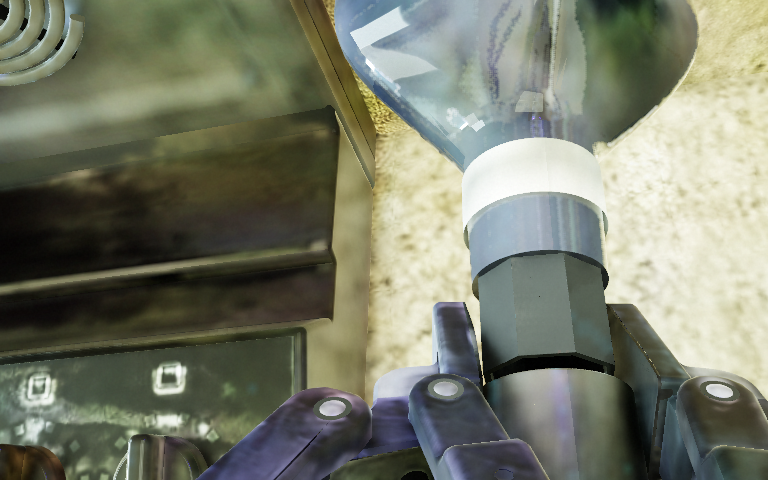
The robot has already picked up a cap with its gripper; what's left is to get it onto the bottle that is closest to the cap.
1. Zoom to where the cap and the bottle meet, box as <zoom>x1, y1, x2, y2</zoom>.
<zoom>420, 230, 670, 480</zoom>
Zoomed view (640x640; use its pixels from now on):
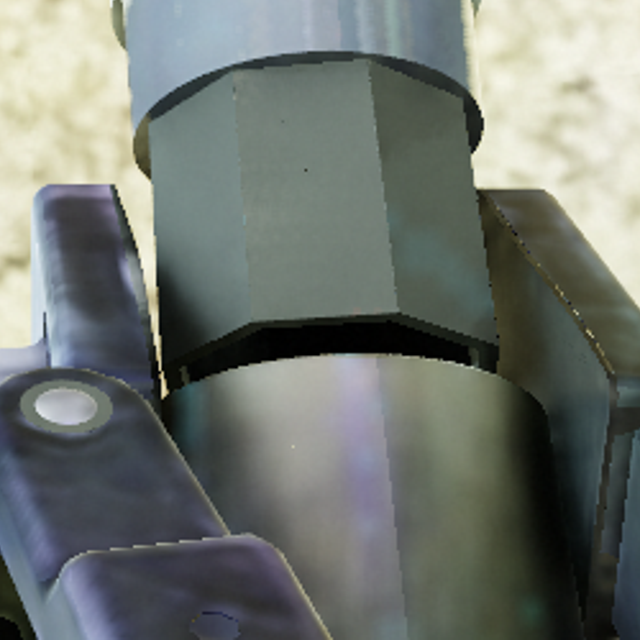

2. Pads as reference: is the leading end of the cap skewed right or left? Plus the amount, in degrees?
right, 1°

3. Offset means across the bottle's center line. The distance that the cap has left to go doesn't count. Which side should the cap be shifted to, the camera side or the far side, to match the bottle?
The camera side, 3.2 mm.

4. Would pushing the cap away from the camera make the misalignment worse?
Yes

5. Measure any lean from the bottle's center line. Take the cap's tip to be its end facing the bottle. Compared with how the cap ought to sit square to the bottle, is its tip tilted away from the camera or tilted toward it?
Away from the camera

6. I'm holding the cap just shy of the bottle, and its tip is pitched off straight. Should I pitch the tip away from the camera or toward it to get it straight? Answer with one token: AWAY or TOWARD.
TOWARD

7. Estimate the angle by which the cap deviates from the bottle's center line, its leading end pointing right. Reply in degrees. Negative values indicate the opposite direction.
0
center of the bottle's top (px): [328, 382]
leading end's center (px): [333, 438]
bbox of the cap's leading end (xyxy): [125, 351, 549, 511]
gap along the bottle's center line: 3.3 mm
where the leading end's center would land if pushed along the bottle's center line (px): [329, 397]
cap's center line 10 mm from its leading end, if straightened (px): [346, 566]
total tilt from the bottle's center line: 2°
